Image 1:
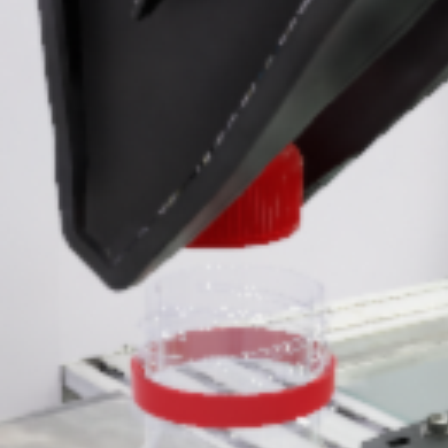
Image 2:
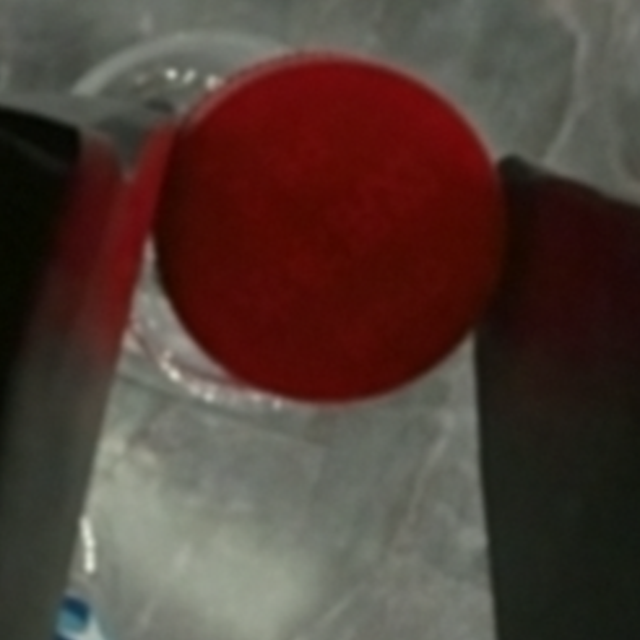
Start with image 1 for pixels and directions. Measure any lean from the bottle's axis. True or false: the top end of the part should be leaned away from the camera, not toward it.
True
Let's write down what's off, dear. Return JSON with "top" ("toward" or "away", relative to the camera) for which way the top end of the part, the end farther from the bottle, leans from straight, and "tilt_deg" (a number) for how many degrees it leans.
{"top": "toward", "tilt_deg": 3}
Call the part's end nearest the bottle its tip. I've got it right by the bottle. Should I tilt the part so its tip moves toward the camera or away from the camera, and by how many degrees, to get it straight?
Tip toward the camera, 3°
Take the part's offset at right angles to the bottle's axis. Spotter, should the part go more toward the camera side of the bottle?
Yes
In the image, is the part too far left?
Yes
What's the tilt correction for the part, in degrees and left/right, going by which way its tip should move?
2° right
